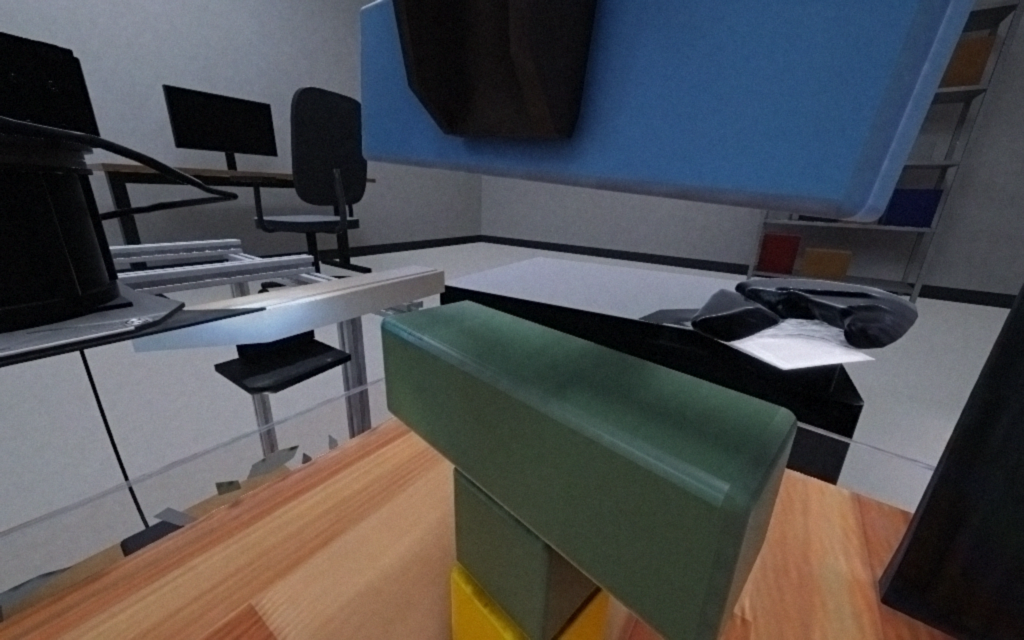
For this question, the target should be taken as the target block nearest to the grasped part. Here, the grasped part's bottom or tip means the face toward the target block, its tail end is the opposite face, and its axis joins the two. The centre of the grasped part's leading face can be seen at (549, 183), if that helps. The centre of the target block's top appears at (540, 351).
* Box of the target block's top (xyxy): [376, 297, 802, 504]
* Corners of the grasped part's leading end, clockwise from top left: (359, 160), (462, 172), (879, 224), (857, 221)
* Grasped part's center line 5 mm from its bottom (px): (553, 153)
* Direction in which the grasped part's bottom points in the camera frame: [-0.11, 0.93, 0.34]
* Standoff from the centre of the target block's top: 33.3 mm
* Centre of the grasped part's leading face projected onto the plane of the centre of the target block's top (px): (539, 355)

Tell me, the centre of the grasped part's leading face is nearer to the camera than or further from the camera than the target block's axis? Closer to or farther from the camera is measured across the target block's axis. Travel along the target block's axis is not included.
Nearer

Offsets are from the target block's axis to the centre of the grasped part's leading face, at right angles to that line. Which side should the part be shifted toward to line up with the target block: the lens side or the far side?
the far side

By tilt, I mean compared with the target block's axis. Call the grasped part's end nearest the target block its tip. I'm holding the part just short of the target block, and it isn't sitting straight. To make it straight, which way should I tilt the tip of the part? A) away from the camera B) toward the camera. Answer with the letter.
B

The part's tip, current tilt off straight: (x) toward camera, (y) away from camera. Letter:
y

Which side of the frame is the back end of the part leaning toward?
Right
